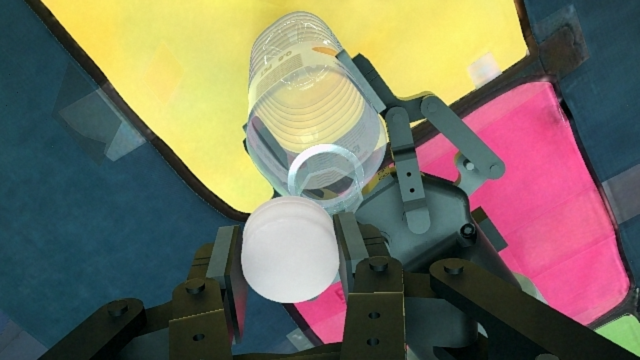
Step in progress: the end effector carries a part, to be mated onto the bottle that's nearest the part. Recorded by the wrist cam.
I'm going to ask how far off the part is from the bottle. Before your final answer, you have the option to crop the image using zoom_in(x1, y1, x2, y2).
zoom_in(180, 80, 450, 350)
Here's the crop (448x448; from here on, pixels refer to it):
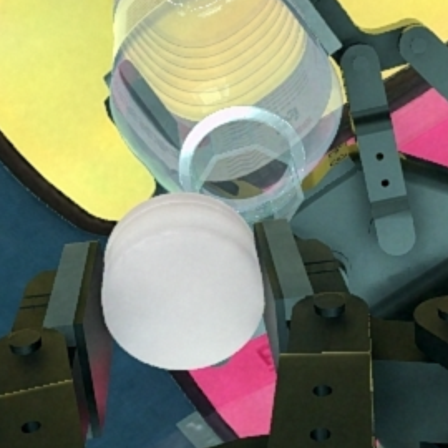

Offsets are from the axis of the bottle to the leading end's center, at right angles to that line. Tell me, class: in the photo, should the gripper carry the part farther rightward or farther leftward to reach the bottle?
It should carry it farther rightward.

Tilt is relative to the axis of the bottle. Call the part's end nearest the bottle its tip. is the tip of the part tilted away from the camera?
yes

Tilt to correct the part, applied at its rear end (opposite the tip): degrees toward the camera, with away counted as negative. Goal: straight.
-4.4°

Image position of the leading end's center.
(181,261)

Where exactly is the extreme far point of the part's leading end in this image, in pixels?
(193,326)

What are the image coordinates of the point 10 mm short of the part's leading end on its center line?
(183,285)

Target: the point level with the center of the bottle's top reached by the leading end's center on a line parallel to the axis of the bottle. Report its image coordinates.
(175,200)

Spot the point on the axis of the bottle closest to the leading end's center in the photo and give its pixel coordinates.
(263,255)
